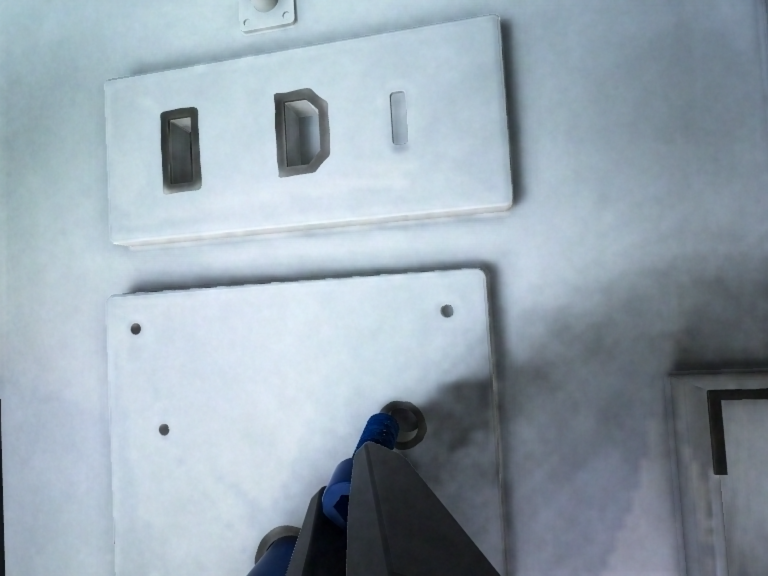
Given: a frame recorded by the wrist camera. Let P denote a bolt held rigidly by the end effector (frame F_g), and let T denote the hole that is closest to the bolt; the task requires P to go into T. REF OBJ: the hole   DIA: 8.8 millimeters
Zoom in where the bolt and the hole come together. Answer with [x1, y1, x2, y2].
[330, 370, 450, 490]
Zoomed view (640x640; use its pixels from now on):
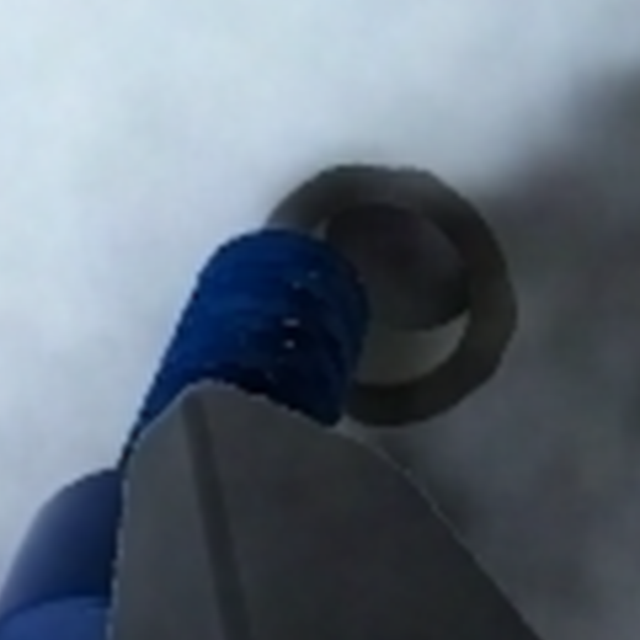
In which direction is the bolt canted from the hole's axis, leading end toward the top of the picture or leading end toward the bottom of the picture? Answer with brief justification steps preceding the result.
Leading end at x=284, y=299
10 mm back along its center line: x=236, y=430
If it were straight, that would be at x=241, y=359
The difference has a component of 75.4 px toward the bottom of the picture
At about 23.2 px/mm, that's 75.4 / 23.2 = 3.3 mm
Its back end leans asin(3.3 / 10) = 19° that way, so its leading end points toward the top of the picture
=> Up
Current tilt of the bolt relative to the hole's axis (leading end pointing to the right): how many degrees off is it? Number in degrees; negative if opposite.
2
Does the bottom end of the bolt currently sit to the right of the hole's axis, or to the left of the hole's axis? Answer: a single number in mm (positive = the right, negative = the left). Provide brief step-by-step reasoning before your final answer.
Leading end at x=284, y=299, hole at x=380, y=294
Gap along the axis ≈ 4.1 mm
Pushed straight in, it lands at x=300, y=278
Its miss has a component of 79.8 px to the left
Scale that way ≈ 20.26 px/mm
Offset = 79.8 / 20.26 = 3.9 mm
=> -3.9
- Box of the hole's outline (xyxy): [290, 204, 470, 385]
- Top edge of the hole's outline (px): x=379, y=202
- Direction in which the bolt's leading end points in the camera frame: [0.21, -0.30, 0.93]
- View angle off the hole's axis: 17°
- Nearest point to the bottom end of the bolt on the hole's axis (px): x=367, y=317
